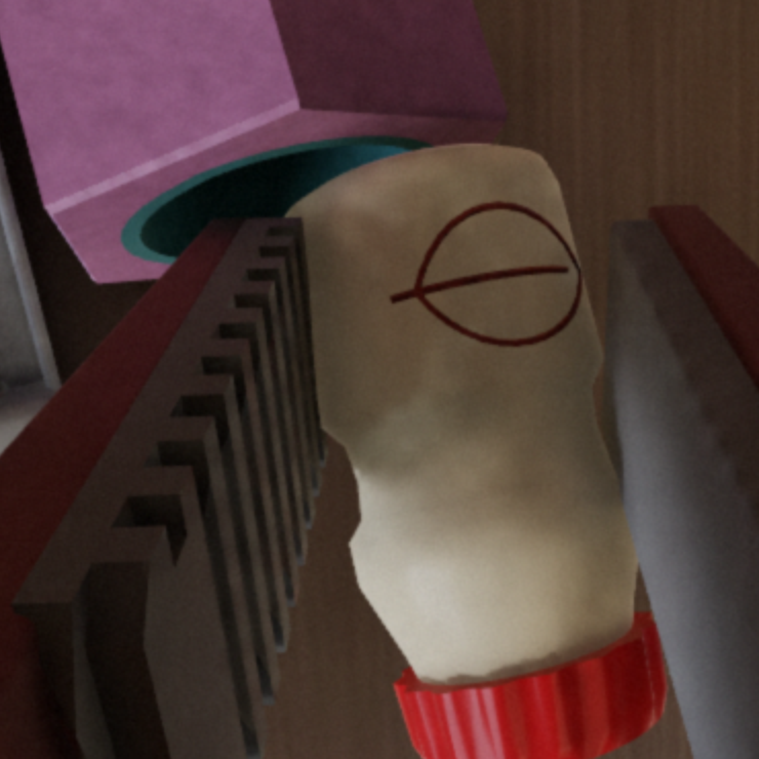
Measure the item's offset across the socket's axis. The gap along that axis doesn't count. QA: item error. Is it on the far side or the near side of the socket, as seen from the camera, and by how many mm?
Near side, 2.4 mm
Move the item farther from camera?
Yes
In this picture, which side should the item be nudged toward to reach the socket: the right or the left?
It should be nudged toward the left.
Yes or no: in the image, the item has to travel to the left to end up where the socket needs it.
Yes
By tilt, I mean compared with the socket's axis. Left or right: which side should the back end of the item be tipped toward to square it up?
Right
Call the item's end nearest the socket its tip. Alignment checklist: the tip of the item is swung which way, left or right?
right
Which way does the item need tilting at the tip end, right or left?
Left
